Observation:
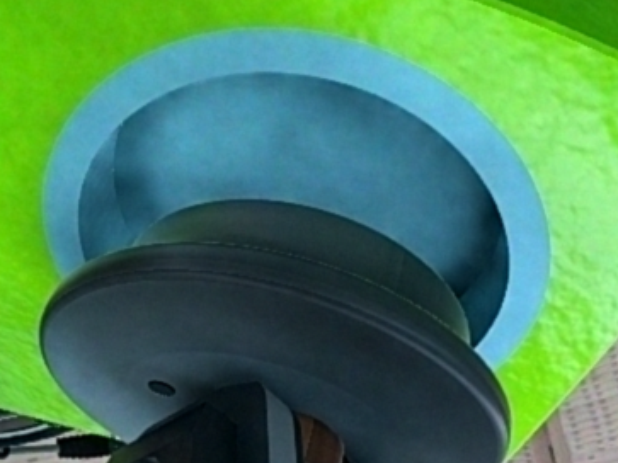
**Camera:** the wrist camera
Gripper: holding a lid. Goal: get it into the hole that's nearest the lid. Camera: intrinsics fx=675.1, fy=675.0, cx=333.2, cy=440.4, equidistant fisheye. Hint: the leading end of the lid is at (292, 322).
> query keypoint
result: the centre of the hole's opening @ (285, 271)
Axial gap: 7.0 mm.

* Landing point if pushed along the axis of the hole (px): (300, 287)
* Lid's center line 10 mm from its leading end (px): (274, 384)
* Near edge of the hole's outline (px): (333, 80)

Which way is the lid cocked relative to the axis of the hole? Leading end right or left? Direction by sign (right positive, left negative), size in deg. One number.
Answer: 3
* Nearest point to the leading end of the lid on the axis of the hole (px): (276, 306)

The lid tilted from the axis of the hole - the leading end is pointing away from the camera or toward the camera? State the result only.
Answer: Toward

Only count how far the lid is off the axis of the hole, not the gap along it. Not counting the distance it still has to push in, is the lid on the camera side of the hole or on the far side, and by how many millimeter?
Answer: On the far side, 2 mm.

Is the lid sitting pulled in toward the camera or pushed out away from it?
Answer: Pushed out away from the camera, 2 mm.
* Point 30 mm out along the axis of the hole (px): (240, 448)
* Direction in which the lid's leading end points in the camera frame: [0.21, -0.89, 0.40]
